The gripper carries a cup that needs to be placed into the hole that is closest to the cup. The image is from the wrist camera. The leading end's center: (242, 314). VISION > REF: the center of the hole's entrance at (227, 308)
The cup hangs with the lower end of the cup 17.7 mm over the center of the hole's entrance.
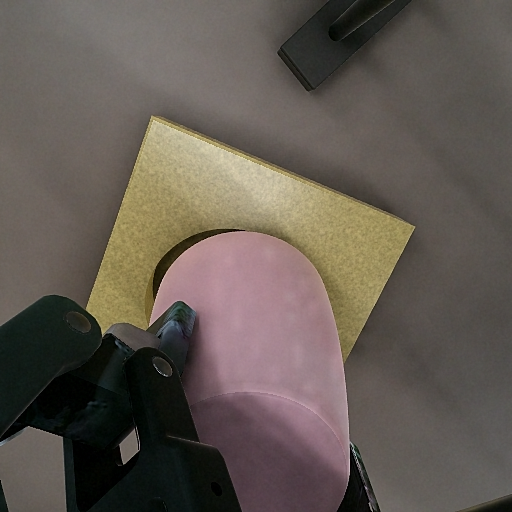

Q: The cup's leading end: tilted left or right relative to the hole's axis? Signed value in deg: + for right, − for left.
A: 1

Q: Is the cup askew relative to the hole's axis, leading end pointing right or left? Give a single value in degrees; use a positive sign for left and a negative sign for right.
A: -1

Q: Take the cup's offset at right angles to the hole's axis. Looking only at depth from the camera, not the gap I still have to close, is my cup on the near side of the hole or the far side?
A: It's on the near side.

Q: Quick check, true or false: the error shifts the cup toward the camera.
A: True
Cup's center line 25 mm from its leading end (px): (242, 338)
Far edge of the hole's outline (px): (229, 379)
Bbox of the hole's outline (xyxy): [144, 228, 307, 379]
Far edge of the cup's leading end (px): (243, 390)
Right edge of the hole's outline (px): (308, 306)
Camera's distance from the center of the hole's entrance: 23.3 cm
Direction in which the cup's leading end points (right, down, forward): [-0.04, -0.28, 0.96]
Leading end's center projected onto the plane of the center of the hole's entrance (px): (241, 300)
